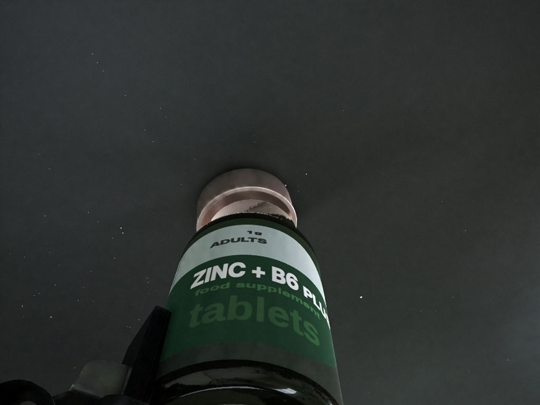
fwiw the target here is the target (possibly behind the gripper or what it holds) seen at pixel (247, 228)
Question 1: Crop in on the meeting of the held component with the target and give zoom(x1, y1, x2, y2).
zoom(50, 85, 370, 405)
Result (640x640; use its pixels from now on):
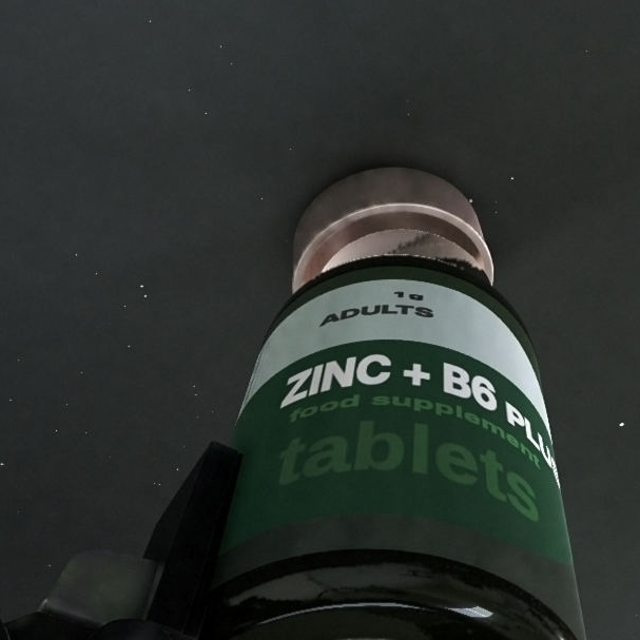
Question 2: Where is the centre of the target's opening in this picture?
(394, 286)
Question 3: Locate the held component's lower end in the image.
(404, 310)
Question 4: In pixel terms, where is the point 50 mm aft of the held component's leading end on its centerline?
(394, 439)
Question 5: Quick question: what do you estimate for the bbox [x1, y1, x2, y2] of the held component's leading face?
[312, 228, 495, 384]
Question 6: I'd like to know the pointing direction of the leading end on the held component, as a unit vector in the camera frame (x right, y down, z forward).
[0.00, -0.45, 0.89]
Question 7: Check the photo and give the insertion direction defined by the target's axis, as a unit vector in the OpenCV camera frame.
[-0.15, -0.59, 0.79]
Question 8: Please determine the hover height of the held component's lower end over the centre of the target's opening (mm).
6.8 mm
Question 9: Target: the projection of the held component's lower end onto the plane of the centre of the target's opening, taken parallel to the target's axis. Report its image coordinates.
(401, 293)
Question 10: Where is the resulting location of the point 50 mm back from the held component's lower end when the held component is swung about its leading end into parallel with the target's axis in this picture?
(430, 466)
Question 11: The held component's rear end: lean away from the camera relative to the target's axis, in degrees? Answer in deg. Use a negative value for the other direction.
-10
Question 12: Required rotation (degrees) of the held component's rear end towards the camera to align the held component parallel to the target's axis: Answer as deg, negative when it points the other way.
-10
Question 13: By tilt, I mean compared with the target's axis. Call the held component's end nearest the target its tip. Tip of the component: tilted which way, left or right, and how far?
7° to the right
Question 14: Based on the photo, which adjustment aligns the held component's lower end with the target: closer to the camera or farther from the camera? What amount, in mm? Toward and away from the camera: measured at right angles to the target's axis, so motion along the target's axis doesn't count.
Closer, 2.8 mm
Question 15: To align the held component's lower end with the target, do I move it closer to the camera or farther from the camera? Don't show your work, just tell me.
Closer
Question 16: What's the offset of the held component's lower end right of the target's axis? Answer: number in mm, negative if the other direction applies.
1.4
